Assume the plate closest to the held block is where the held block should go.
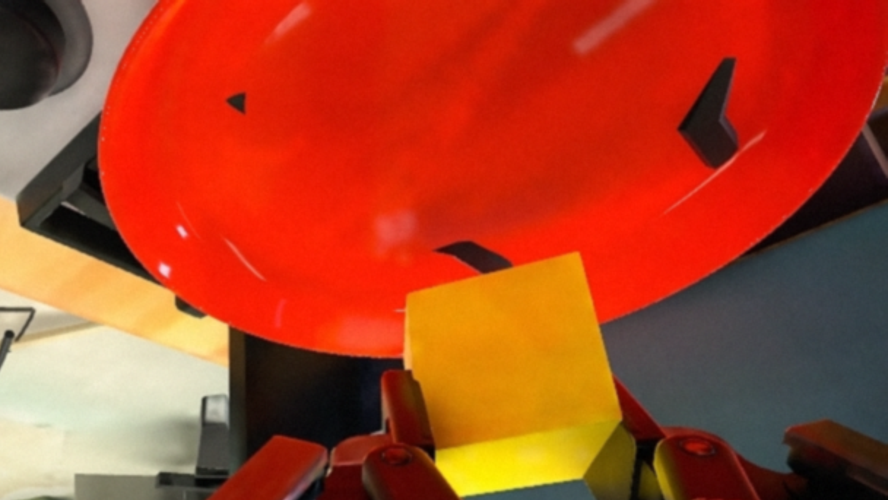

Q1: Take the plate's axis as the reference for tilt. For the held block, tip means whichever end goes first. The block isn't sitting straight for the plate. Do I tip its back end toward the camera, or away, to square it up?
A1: Away
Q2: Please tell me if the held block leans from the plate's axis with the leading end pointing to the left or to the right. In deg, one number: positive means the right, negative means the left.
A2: +1
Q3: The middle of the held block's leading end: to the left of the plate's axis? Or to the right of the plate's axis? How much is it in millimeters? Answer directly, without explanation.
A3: 1 mm left
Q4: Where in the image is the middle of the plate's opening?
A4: x=469, y=203
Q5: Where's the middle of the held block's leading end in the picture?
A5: x=482, y=308
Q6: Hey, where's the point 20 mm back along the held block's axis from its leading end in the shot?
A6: x=493, y=381
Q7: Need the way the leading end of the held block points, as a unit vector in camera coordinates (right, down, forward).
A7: [-0.01, -0.82, 0.57]
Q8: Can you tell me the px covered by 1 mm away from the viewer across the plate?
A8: 2.3
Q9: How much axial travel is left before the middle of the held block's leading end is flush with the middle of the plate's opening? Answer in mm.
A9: 30 mm
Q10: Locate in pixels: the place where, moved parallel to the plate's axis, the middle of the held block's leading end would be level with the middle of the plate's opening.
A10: x=464, y=207
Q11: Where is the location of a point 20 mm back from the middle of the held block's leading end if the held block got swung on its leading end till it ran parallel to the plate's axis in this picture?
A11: x=496, y=385
